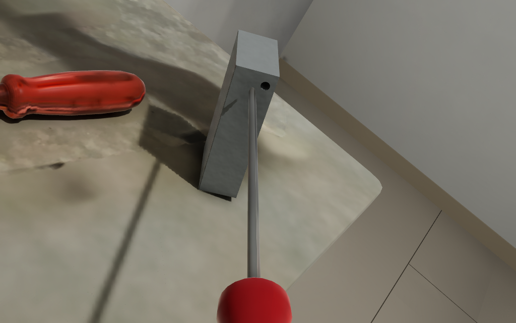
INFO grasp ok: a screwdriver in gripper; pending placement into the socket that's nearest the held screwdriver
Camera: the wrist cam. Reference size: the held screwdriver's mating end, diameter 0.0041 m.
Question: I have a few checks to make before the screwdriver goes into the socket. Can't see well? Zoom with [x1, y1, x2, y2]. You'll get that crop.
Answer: [200, 40, 300, 140]
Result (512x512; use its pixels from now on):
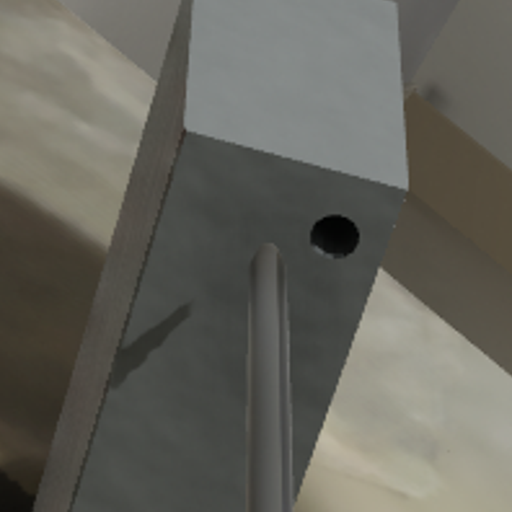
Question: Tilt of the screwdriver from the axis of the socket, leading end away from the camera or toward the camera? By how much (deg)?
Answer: 7° away
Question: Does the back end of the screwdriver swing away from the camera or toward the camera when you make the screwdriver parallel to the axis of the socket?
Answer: away
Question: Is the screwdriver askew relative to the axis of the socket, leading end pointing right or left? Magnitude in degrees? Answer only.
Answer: 1° left
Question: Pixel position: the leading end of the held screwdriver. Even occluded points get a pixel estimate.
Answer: (267,247)
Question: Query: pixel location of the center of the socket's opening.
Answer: (334,237)
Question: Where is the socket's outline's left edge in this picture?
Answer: (309,237)
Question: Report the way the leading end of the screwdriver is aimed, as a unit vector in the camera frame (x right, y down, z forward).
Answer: [-0.01, -0.49, 0.87]
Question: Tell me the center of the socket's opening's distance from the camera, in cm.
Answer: 31.0 cm
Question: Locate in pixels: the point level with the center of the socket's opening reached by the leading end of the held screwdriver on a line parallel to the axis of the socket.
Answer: (267,233)
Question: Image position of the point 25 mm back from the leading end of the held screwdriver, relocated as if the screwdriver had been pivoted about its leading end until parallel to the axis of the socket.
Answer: (265,368)
